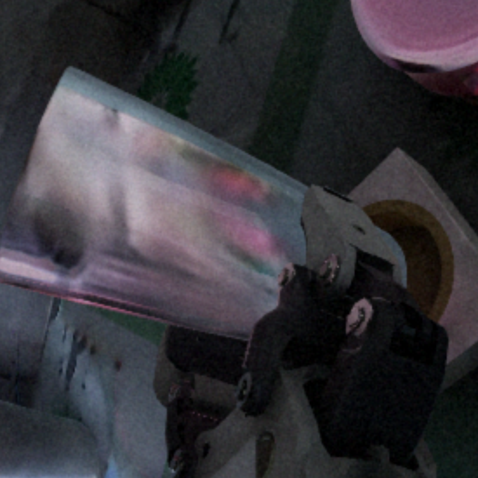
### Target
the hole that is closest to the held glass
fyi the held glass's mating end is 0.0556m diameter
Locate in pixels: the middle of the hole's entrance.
(379, 277)

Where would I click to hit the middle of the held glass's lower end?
(363, 295)

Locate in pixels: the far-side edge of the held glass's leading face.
(330, 282)

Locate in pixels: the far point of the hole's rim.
(330, 259)

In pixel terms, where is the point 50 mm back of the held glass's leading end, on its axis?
(255, 255)

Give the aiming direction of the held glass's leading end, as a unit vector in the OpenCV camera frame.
[0.84, 0.30, 0.46]

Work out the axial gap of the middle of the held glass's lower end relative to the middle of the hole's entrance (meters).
0.0122 m

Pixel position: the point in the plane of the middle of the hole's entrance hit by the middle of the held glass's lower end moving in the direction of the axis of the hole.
(379, 300)

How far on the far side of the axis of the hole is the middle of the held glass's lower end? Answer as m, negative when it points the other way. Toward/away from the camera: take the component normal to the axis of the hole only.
-0.0038

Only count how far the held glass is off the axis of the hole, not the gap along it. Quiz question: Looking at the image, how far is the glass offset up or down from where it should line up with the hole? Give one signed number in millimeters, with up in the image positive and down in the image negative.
-9.1 mm

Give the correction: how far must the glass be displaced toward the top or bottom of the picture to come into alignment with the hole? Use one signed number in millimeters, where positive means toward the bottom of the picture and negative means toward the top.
-9.1 mm

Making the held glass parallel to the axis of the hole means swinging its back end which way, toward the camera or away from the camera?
toward

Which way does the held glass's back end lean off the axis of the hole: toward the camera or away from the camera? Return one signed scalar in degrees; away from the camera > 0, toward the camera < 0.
18

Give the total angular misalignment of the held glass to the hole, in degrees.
18 degrees
